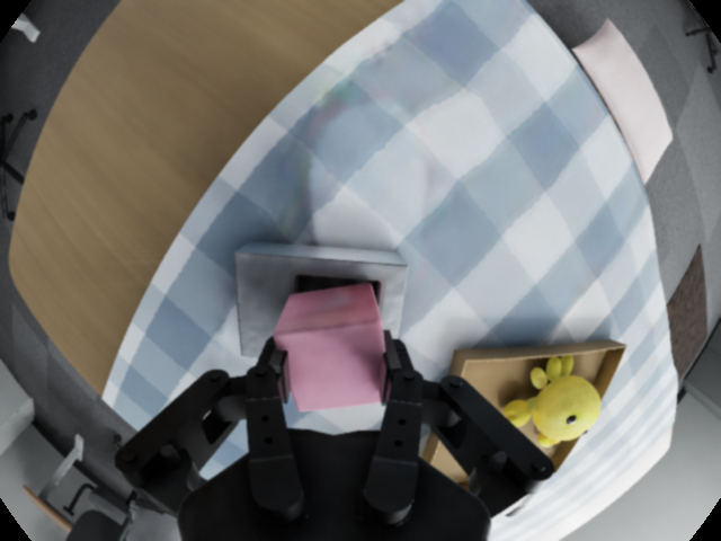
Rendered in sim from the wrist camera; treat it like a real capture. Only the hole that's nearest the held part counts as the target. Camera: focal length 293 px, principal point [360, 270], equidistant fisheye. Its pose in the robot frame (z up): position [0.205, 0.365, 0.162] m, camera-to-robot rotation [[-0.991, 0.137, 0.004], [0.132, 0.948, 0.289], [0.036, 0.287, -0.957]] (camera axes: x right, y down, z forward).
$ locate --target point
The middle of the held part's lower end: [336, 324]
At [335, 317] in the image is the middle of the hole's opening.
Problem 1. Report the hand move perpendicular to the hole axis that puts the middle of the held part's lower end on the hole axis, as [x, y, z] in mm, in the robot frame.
[-0.1, -4.8, 0.0]

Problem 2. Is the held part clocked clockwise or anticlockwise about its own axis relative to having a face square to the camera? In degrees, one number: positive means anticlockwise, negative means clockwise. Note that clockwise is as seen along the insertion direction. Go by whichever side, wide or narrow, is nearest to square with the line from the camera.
+11.5

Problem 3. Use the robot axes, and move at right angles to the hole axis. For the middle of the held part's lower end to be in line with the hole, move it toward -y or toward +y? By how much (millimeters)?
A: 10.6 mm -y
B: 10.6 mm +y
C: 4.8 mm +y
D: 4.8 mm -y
D

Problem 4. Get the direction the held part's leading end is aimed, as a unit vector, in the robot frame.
[0.02, 0.00, -1.00]

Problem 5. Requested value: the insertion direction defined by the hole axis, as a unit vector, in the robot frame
[0.00, 0.00, -1.00]

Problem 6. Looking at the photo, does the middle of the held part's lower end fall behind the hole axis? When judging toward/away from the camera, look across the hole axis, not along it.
yes

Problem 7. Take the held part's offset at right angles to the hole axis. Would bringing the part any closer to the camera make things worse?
No

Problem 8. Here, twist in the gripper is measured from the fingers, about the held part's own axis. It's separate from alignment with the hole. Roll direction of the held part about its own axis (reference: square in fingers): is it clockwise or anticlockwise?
anticlockwise

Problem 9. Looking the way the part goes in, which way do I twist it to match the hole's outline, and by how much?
Clockwise, 13.2°

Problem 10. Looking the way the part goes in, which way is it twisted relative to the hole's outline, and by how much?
Counterclockwise, 13.2°

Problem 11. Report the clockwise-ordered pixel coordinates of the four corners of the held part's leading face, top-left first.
[289, 293], [370, 281], [380, 351], [306, 361]

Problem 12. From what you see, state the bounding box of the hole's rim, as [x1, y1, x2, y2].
[294, 274, 381, 354]

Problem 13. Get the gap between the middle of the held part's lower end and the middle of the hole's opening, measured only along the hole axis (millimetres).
0.7 mm

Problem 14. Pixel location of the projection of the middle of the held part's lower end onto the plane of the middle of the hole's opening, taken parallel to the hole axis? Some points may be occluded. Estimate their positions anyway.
[336, 324]

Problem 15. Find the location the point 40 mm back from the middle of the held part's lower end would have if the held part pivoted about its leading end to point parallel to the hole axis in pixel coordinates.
[333, 361]
